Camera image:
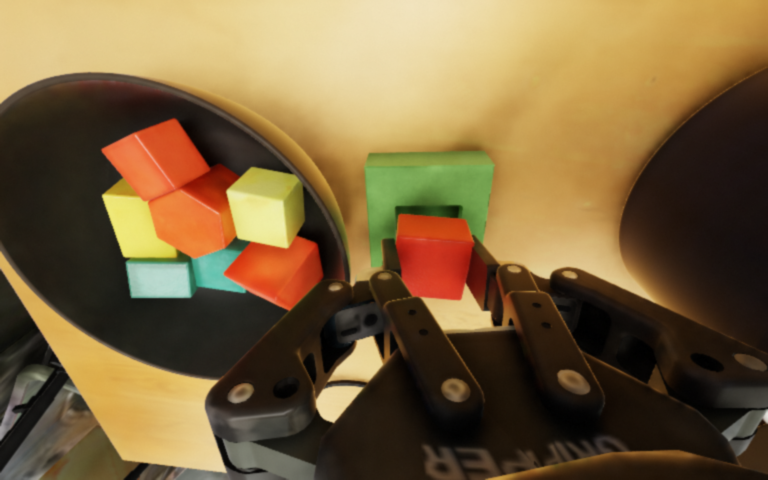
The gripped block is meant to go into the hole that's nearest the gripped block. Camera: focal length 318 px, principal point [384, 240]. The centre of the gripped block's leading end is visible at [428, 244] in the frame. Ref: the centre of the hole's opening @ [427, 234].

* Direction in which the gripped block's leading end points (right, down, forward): [0.07, -0.49, 0.87]

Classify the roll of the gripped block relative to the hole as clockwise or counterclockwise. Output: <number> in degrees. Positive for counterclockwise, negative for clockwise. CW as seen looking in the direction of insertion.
-5.4

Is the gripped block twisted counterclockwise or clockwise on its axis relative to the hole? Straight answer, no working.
Clockwise

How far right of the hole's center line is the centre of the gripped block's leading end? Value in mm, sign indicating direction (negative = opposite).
-0.2
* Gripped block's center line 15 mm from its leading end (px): [429, 259]

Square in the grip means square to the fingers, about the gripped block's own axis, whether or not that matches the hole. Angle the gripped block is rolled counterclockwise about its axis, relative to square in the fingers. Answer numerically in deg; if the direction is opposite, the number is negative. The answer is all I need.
-4.7
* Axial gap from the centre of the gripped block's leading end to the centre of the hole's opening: 8.6 mm
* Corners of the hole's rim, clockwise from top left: [394, 205], [463, 205], [457, 260], [395, 259]
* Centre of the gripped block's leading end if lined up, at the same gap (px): [428, 242]

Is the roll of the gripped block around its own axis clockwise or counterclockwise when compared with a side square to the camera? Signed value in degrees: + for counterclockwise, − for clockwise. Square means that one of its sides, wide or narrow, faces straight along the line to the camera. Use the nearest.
-12.5
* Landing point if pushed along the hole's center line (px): [427, 236]

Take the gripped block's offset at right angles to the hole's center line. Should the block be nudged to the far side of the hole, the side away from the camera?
No
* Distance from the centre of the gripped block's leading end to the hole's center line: 1.5 mm
